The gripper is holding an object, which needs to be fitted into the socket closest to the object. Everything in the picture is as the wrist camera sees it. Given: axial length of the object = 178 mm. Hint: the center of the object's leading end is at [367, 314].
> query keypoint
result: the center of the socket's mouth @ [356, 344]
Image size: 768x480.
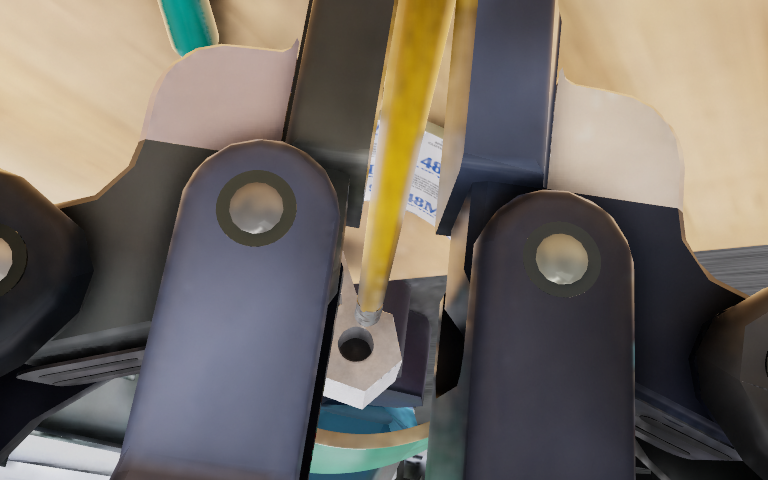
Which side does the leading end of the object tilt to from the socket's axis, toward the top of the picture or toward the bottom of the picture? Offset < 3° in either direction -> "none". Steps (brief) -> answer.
Leading end at [367, 314]
50 mm back along its center line: [378, 254]
If it were straight, that would be at [374, 254]
The difference has a component of 0.6 px toward the top of the picture
At about 3.91 px/mm, that's 0.6 / 3.91 = 0.2 mm
Its back end leans asin(0.2 / 50) = 0° that way
=> none
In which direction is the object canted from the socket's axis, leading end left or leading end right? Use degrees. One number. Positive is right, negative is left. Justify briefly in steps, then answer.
Leading end at [367, 314]
50 mm back along its center line: [378, 254]
If it were straight, that would be at [374, 254]
The difference has a component of 3.5 px right
At about 4.19 px/mm, that's 3.5 / 4.19 = 0.8 mm
Its back end leans asin(0.8 / 50) = 1° that way, so its leading end points left
=> -1
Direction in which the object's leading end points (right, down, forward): [-0.07, 0.38, 0.92]
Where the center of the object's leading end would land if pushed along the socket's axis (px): [364, 340]
